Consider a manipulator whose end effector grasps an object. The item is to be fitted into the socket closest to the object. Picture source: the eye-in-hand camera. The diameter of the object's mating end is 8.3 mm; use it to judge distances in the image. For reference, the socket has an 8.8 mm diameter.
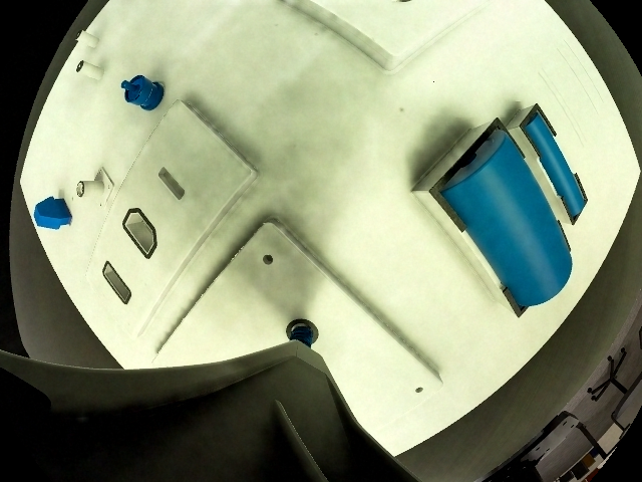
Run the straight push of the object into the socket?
No. Swing the object's tail end 3 degrees to the far side, pivoting on its leading end. Then slide it straight in.
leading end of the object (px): (301, 334)
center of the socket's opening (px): (302, 333)
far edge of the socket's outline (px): (299, 341)
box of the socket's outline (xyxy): [291, 323, 313, 342]
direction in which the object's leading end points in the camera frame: [0.04, -0.13, 0.99]
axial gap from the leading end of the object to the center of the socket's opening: 1.3 mm
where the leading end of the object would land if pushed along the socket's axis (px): (302, 333)
